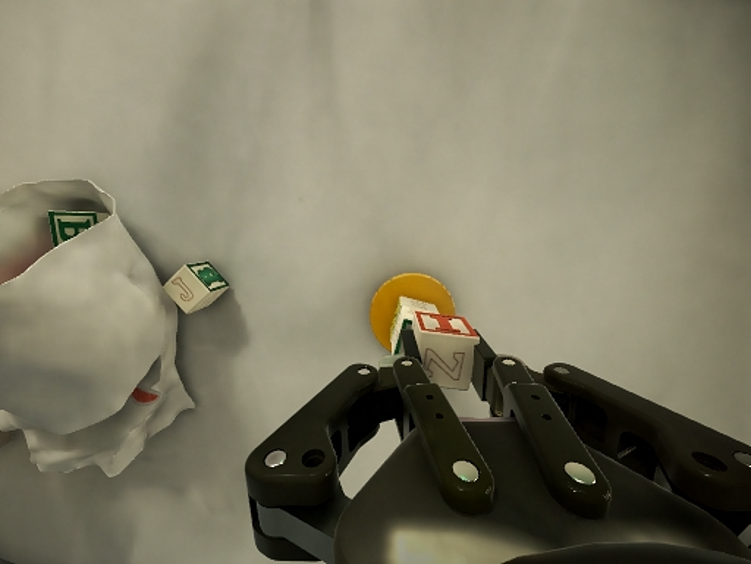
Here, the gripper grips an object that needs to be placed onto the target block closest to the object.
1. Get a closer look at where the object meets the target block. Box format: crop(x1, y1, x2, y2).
crop(340, 260, 490, 410)
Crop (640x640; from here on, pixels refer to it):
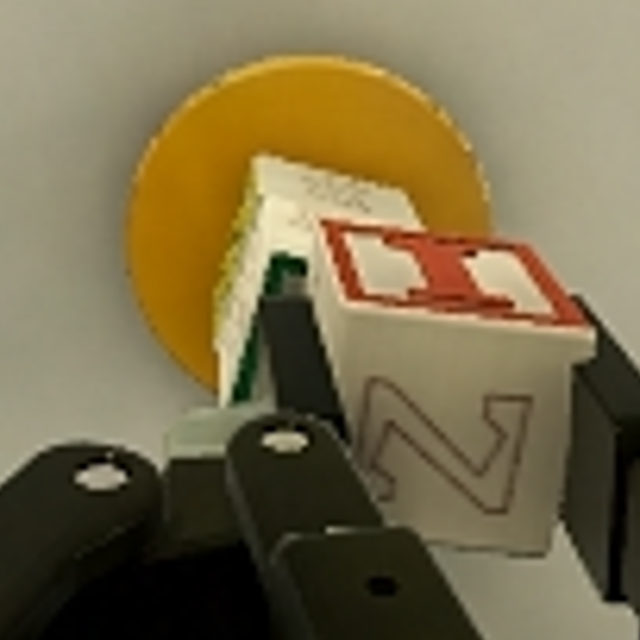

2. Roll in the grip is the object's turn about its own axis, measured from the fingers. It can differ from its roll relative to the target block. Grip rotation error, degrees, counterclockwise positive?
-8°

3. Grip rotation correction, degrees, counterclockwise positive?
+8°

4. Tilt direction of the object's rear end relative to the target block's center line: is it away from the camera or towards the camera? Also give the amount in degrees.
Away, 3°

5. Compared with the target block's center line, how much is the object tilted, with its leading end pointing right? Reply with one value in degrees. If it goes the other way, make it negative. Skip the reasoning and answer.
-1

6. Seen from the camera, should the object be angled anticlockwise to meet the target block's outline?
No

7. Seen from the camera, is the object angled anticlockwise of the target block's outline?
Yes

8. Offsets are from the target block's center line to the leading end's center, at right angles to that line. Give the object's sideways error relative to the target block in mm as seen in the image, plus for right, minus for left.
+10 mm

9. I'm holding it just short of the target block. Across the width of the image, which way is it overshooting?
To the right.

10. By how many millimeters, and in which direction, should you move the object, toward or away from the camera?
5 mm away from the camera

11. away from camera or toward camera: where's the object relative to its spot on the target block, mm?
toward camera, 5 mm

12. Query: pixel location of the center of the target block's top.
(342, 368)

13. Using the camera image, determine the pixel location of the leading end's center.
(405, 330)

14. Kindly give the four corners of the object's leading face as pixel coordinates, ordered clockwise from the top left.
(315, 215), (531, 241), (491, 440), (283, 414)

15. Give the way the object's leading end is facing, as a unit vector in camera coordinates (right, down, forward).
[0.03, -0.23, 0.97]

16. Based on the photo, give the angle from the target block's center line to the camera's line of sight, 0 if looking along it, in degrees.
23°

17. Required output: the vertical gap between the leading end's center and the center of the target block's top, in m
0.004 m

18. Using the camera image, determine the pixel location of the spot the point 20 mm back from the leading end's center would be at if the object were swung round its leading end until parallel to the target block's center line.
(426, 388)

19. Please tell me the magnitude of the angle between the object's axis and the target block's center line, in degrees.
4°
